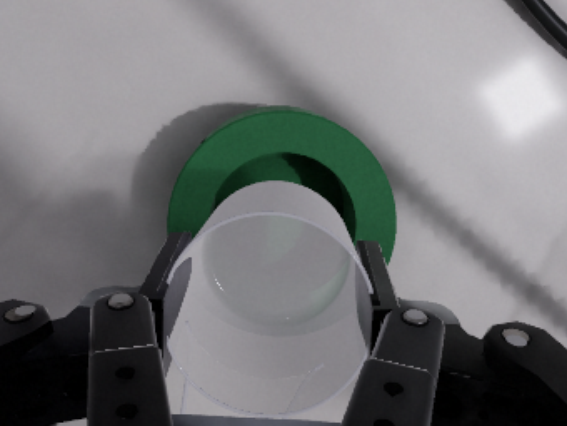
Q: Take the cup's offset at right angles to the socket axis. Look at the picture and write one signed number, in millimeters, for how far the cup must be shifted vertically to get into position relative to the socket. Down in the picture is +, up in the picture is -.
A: -4.7 mm
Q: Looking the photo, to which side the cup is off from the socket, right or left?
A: Left
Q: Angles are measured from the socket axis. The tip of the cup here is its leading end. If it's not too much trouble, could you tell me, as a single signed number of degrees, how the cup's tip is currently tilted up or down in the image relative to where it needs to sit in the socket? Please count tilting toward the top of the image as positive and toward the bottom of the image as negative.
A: +1.7°
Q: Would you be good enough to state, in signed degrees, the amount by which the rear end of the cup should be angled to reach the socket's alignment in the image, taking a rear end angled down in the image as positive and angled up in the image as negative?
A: -1.7°
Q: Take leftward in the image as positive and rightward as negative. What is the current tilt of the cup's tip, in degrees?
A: -4.1°
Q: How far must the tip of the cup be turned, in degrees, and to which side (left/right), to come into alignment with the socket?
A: 4.1 degrees, left
